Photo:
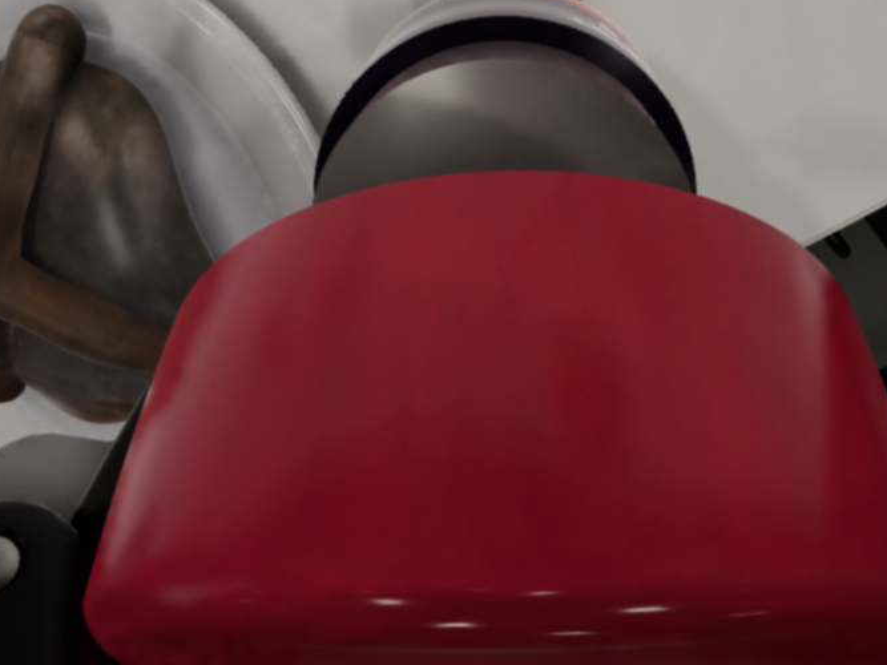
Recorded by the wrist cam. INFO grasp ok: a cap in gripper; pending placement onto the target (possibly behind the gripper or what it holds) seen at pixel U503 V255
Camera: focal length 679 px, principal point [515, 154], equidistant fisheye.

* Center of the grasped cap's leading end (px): [516, 444]
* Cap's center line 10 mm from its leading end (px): [518, 570]
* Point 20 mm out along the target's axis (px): [499, 368]
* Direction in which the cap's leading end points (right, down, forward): [-0.01, -0.58, 0.81]
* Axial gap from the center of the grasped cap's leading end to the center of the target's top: 27 mm
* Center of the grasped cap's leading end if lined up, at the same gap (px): [497, 426]
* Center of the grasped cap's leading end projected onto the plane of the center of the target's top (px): [515, 269]

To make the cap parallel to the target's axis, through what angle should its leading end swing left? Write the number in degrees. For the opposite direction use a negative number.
-1

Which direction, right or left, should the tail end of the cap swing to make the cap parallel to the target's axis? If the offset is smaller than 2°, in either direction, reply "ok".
ok

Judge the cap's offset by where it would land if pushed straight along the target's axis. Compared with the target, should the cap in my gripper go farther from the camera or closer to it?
It should go closer to the camera.

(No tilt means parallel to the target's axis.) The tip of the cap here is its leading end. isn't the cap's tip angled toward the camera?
yes

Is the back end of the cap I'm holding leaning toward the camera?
No.
